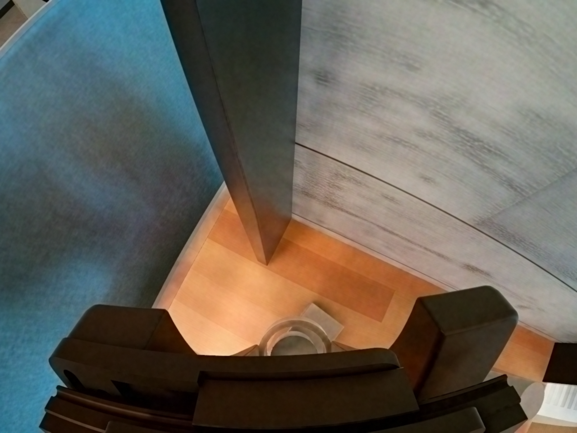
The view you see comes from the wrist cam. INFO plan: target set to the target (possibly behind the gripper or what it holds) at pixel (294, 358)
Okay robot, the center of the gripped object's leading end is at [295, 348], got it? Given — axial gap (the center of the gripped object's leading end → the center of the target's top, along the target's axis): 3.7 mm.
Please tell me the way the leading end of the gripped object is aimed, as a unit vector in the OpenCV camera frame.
[0.01, 0.20, 0.98]
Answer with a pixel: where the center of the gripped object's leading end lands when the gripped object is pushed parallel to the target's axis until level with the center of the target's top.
[294, 347]
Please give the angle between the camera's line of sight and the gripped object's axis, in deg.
15
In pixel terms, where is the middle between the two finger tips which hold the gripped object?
[293, 349]
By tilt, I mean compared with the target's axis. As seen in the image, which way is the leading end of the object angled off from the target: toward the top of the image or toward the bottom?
top
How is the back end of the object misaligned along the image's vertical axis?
Tilted down
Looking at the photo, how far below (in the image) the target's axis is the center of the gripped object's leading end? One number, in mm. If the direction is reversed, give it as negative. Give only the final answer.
-6.8
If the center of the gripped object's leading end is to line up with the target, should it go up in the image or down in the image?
Down
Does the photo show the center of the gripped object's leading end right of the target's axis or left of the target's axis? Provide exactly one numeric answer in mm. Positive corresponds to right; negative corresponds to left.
0.4
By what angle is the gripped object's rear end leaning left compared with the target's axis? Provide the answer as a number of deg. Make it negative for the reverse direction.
0
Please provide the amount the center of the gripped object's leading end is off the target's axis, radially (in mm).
6.8
